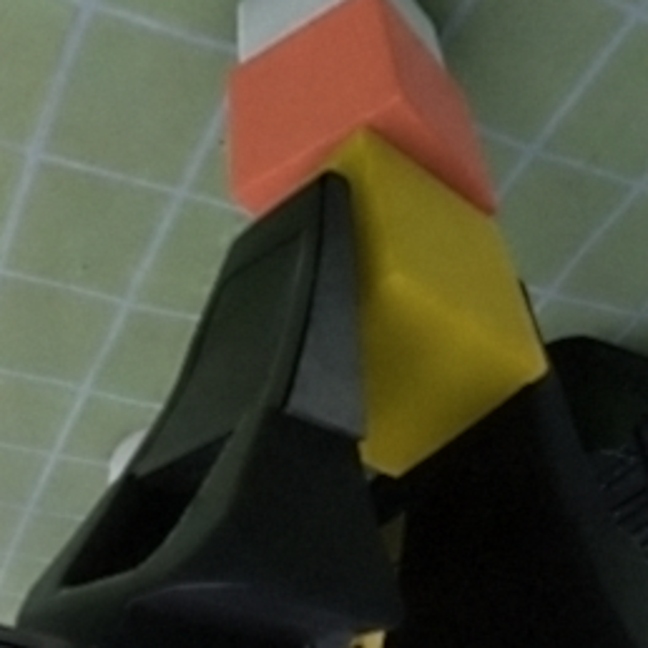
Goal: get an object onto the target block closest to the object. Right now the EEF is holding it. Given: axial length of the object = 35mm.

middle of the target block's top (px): [369, 206]
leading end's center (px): [365, 236]
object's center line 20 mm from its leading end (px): [382, 318]
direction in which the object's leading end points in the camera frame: [-0.13, -0.63, 0.76]
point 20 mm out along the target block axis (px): [384, 294]
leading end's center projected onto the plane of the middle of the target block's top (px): [363, 223]
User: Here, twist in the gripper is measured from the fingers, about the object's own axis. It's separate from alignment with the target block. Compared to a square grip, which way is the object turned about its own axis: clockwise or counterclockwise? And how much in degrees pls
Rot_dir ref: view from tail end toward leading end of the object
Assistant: 5° clockwise
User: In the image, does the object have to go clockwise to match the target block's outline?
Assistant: Yes.
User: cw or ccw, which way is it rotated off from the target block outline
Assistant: ccw
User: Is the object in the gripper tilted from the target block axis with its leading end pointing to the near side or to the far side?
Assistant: far side
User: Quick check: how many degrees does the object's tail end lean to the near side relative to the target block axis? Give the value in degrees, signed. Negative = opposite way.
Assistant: +6
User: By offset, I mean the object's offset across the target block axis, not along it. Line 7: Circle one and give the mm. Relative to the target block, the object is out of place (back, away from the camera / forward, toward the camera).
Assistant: Back, away from the camera, 3.8 mm
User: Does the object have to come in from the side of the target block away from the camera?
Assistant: Yes
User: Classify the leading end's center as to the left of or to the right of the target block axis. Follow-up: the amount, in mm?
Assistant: 1.5 mm left
